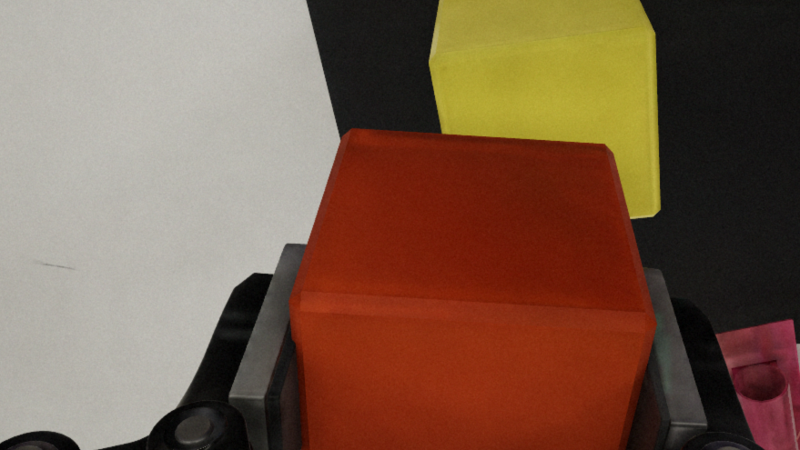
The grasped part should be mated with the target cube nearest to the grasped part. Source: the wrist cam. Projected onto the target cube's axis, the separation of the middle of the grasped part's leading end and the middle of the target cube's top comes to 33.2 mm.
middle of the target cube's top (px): (551, 143)
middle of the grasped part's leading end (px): (470, 240)
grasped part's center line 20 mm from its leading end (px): (467, 305)
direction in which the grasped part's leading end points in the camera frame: [0.04, -0.54, 0.84]
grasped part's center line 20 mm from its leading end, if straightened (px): (468, 305)
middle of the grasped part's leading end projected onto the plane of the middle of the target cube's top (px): (473, 158)
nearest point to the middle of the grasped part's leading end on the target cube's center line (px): (561, 224)
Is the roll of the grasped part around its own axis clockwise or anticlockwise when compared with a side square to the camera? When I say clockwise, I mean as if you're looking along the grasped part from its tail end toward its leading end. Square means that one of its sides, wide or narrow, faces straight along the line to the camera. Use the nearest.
clockwise
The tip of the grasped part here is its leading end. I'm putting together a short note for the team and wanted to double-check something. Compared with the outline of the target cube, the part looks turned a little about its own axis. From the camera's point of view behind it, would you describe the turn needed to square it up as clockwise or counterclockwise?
Counterclockwise
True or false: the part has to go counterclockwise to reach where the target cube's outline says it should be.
True.
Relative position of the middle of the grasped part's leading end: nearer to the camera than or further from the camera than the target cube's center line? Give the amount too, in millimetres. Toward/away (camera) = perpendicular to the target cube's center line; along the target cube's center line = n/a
2.9 mm further
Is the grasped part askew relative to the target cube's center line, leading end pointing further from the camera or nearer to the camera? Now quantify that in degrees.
0°
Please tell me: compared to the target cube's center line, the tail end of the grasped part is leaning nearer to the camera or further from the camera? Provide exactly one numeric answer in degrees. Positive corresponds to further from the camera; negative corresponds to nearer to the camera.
0
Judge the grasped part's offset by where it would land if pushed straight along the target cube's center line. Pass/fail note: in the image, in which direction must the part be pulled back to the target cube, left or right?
Right
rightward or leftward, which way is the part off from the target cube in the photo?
leftward
